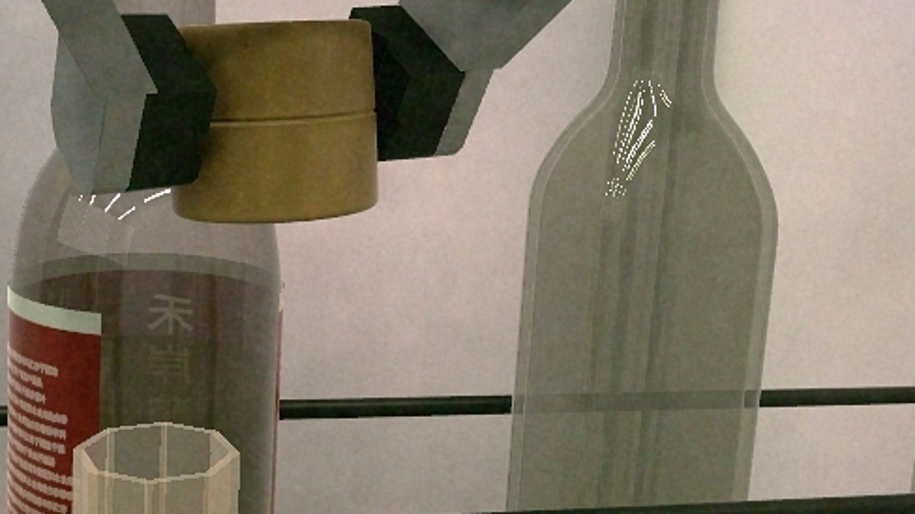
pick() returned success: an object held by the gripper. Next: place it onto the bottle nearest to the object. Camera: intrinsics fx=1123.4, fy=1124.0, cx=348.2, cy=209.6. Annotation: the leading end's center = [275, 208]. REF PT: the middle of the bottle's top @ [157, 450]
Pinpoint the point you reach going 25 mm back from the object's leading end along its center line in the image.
[267, 30]

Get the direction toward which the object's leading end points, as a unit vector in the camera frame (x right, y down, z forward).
[0.04, 0.99, 0.15]

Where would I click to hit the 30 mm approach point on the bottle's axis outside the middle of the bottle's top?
[162, 249]

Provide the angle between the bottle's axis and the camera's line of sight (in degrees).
68.4 degrees

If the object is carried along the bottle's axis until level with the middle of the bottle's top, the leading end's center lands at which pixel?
[265, 451]

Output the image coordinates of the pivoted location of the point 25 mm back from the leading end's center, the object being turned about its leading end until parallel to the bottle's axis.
[283, 30]

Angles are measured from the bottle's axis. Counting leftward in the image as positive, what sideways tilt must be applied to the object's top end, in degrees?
-5.0°

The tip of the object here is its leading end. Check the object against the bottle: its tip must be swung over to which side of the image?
Left

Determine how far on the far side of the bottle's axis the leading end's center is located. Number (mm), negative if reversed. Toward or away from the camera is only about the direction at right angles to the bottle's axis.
0

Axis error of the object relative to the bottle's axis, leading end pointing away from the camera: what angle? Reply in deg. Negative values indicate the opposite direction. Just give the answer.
-1.3
